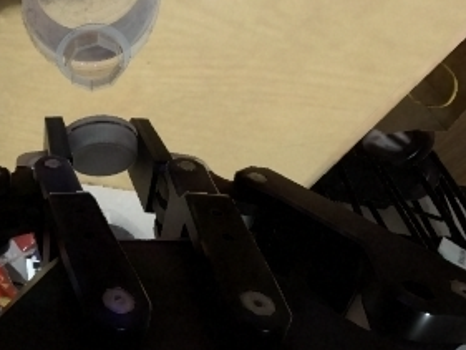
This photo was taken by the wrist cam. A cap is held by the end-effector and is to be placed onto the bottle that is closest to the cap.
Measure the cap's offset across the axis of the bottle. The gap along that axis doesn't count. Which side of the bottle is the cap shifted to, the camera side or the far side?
The far side, 16 mm.
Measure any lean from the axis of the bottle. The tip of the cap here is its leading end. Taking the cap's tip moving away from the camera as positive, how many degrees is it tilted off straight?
-9°
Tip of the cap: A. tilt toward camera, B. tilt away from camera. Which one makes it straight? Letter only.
B
